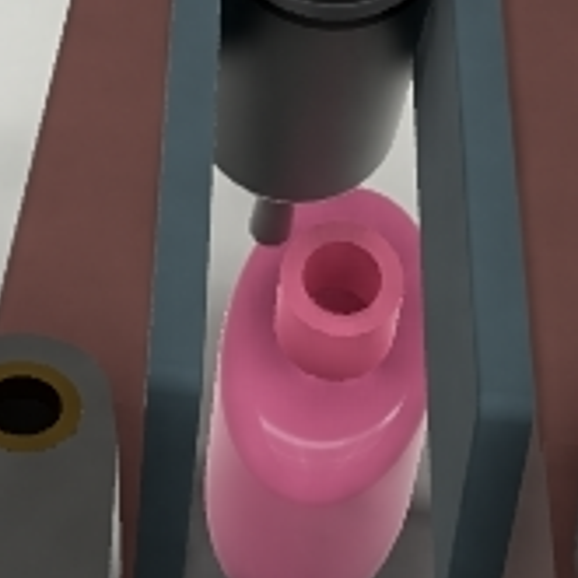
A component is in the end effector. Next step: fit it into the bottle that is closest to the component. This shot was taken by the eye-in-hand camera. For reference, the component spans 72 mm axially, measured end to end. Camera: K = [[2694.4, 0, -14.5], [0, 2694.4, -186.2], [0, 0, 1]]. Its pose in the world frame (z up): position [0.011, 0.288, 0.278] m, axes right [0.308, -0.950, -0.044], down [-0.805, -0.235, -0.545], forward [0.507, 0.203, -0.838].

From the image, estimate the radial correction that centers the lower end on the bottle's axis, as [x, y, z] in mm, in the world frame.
[-2.6, -7.4, 0.0]
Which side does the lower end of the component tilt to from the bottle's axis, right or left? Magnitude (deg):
2 degrees left
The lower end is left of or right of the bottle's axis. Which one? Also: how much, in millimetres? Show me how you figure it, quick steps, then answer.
Lower end at [270, 226], bottle at [341, 277]
Gap along the axis ≈ 1.0 mm
Pushed straight in, it lands at [270, 230]
Its miss has a component of 77.5 px left
Scale that way ≈ 11.1 px/mm
Offset = 77.5 / 11.1 = 7.0 mm
Answer: 7.0 mm left
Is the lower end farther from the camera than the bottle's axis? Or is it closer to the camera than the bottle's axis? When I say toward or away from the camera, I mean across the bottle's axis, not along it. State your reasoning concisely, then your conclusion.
Lower end at [270, 226], bottle at [341, 277]
Gap along the axis ≈ 1.0 mm
Pushed straight in, it lands at [270, 230]
Its miss has a component of 35.8 px farther from the camera
Scale that way ≈ 10.14 px/mm
Offset = 35.8 / 10.14 = 3.5 mm
Answer: Farther
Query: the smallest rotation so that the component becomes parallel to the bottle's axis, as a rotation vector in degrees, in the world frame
[-3, 7, 0]
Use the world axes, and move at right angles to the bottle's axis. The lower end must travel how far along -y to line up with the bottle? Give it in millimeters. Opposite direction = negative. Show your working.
Move right ≈ 7.0 mm, along [0.12, -0.99, 0.00]
Move farther from the camera ≈ -3.5 mm, along [0.99, 0.12, 0.00]
y: 7.0 × -0.99 + -3.5 × 0.12 = -7.4 mm
Answer: 7.4
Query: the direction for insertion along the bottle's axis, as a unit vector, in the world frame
[0.00, 0.00, -1.00]
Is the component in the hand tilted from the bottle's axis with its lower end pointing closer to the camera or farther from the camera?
Farther
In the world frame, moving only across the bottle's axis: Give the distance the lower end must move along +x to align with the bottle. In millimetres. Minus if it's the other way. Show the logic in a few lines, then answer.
Move right ≈ 7.0 mm, along [0.12, -0.99, 0.00]
Move farther from the camera ≈ -3.5 mm, along [0.99, 0.12, 0.00]
x: 7.0 × 0.12 + -3.5 × 0.99 = -2.6 mm
Answer: -2.6
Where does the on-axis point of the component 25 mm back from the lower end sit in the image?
[288, 138]
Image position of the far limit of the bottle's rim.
[346, 241]
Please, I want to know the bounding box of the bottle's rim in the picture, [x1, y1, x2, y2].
[302, 241, 381, 315]
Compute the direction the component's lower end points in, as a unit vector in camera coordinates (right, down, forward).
[0.04, 0.43, 0.90]
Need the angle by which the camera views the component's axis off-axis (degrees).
17
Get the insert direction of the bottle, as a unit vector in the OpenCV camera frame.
[0.04, 0.54, 0.84]
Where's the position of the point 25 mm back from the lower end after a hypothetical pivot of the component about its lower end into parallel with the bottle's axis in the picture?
[284, 101]
